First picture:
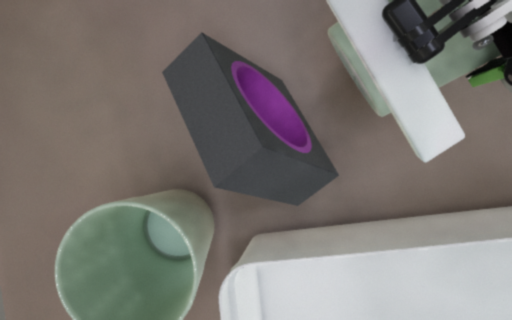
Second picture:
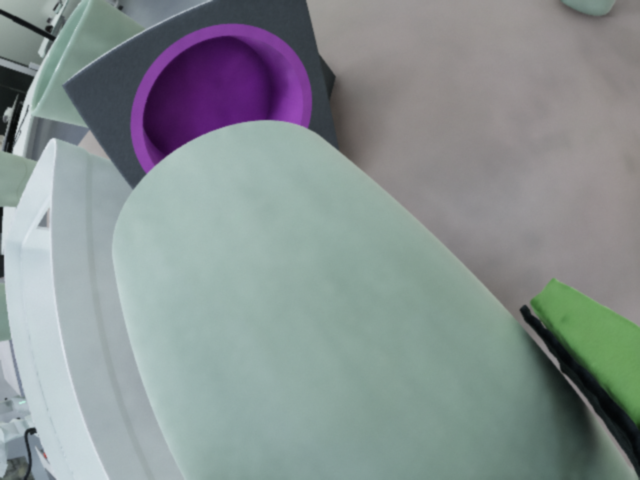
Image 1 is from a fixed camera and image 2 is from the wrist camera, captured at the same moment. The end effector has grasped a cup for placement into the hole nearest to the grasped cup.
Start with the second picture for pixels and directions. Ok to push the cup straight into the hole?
Not yet. Tilt the cup's tail end 3° to the left and 14° toward the top of the picture, pivoting on its leading end. Shift the cup 1.89 cm to the right and 0.73 cm toward the top of the picture. Then push it straight in.
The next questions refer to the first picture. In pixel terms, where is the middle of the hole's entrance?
(273, 106)
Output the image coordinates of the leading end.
(352, 74)
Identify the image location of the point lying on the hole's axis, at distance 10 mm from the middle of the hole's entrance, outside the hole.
(283, 97)
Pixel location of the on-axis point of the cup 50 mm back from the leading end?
(422, 31)
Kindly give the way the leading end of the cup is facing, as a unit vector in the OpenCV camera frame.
[-0.84, 0.52, 0.17]
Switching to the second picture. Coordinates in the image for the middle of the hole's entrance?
(228, 120)
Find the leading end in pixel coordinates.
(232, 225)
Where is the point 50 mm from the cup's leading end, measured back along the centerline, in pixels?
(339, 390)
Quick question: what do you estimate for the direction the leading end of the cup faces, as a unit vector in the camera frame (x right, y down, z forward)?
[-0.56, -0.73, 0.40]
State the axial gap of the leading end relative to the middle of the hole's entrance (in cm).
5.71 cm
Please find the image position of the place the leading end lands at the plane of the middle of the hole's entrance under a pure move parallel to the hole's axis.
(189, 149)
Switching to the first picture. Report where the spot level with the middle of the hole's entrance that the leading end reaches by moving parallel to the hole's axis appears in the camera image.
(287, 128)
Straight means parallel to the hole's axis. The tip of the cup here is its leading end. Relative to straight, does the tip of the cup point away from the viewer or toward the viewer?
toward
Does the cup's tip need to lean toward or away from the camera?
It needs to lean away from the camera.
